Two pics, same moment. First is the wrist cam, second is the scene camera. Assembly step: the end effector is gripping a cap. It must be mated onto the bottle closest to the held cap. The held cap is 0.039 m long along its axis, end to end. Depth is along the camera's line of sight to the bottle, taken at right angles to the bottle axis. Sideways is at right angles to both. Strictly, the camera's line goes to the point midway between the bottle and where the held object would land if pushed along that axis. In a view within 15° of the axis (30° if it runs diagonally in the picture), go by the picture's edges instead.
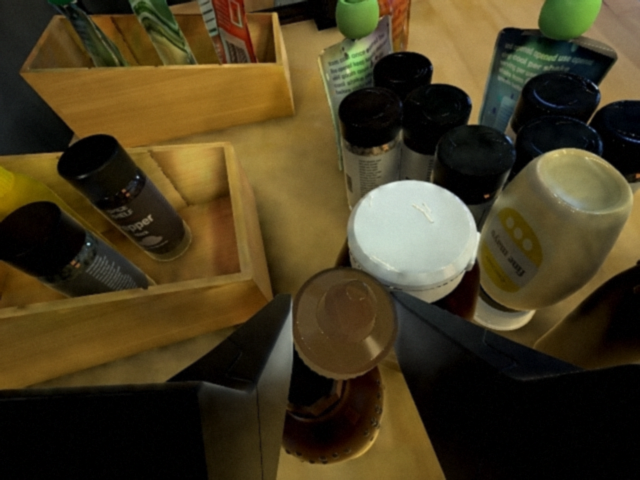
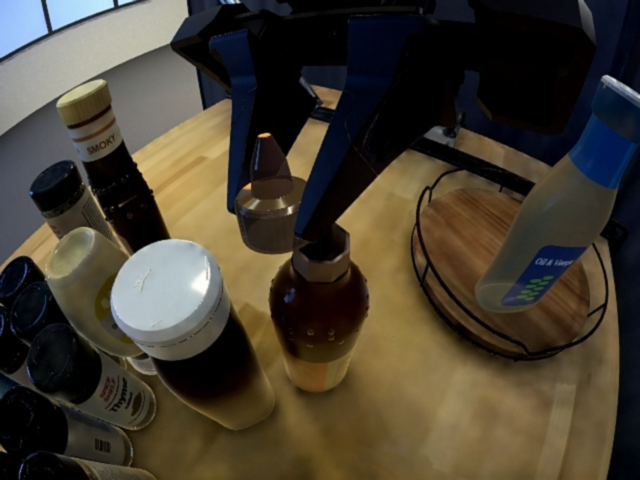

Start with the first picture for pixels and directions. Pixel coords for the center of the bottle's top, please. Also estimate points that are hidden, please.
(303, 369)

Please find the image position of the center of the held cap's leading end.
(339, 328)

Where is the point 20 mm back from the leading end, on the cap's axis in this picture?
(346, 312)

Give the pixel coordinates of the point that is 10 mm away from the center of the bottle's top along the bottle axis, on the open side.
(297, 362)

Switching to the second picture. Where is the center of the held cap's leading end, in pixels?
(279, 230)

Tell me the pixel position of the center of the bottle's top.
(321, 240)

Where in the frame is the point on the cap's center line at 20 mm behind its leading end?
(272, 184)

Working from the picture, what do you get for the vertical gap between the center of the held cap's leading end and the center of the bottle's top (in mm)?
7.3

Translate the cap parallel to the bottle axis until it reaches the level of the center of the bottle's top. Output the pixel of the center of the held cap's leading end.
(281, 242)

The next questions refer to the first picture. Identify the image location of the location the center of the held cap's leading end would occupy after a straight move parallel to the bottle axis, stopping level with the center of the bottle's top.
(341, 335)

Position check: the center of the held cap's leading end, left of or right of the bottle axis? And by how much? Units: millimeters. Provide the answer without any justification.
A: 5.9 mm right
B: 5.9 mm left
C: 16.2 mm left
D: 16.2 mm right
D

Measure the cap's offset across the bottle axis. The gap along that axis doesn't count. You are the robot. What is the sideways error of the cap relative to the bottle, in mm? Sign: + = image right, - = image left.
+16.2 mm

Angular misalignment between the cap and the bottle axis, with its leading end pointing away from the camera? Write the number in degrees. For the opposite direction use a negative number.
10.3

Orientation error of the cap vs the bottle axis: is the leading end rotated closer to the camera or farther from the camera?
Farther

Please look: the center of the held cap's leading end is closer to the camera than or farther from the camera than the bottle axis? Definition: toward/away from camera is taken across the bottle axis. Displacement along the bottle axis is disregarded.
Farther

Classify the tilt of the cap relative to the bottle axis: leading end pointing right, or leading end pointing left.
Left

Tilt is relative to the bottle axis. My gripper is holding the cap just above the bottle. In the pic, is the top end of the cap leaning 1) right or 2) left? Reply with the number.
1
